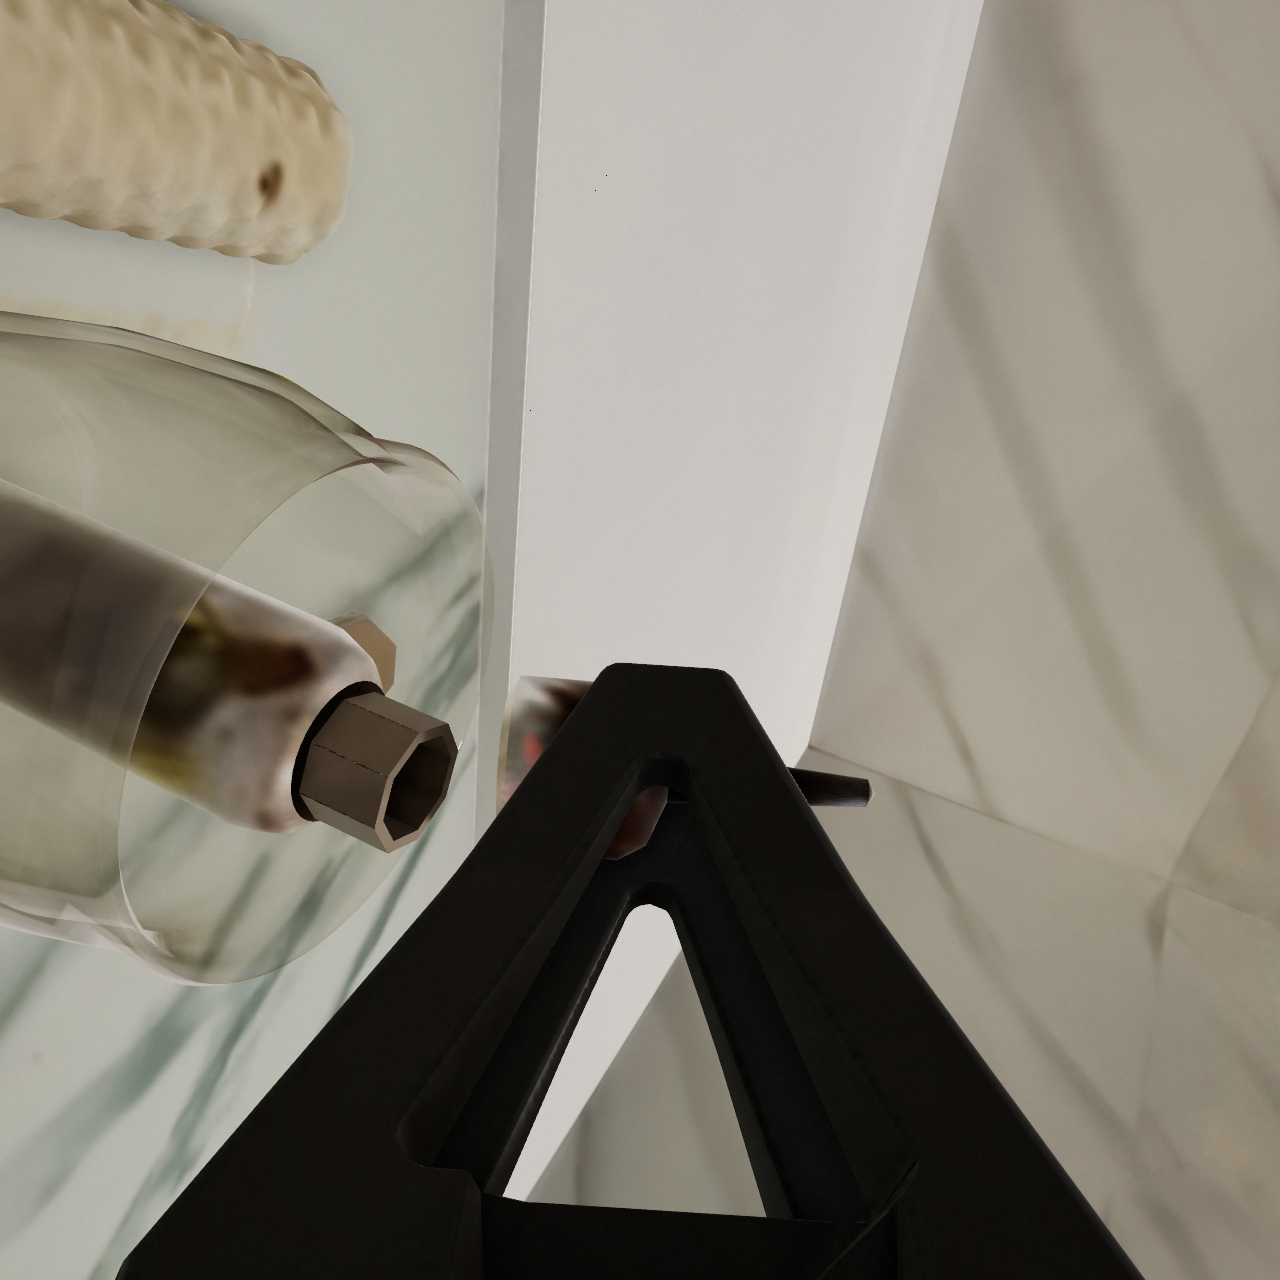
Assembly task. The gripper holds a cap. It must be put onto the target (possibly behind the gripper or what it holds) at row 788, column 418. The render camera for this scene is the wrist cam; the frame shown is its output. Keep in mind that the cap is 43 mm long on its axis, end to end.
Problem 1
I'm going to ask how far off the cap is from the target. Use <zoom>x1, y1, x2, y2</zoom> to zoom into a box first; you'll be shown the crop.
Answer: <zoom>170, 520, 840, 1190</zoom>
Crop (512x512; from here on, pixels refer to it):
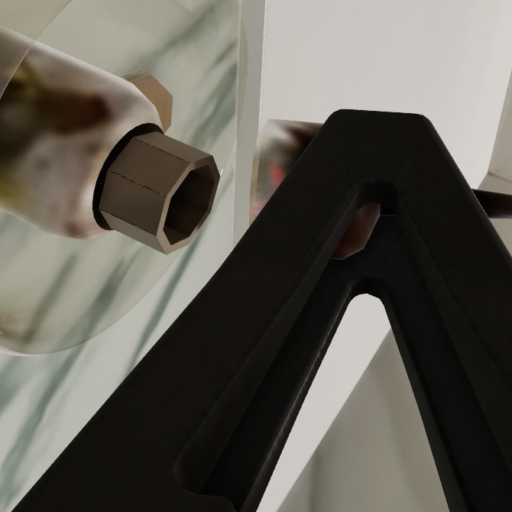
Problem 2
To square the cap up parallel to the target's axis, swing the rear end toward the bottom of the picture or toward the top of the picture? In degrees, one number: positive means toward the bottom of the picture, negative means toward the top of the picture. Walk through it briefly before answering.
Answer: Leading end at (256, 184)
30 mm back along its center line: (452, 201)
If it were straight, that would be at (436, 261)
The difference has a component of 65.1 px toward the top of the picture
At about 6.82 px/mm, that's 65.1 / 6.82 = 9.5 mm
Its rear end leans asin(9.5 / 30) = 18° that way, so its leading end points toward the bottom of the picture
So: 18
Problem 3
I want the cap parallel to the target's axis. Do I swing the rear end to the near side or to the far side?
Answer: Near side
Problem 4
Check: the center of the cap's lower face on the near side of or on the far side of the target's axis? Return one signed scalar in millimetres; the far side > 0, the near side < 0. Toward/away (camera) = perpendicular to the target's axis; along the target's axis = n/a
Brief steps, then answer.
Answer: Leading end at (256, 184), target at (189, 204)
Gap along the axis ≈ 6.1 mm
Pushed straight on, it lands at (222, 169)
Its miss has a component of 15.2 px to the far side
Scale that way ≈ 2.82 px/mm
Offset = 15.2 / 2.82 = 5.4 mm
So: 5.4
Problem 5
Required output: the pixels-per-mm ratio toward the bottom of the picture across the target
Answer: 6.9
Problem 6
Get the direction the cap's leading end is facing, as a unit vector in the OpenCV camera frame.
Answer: [-1.00, -0.09, 0.01]
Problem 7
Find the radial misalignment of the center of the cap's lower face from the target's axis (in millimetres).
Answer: 8.7 mm
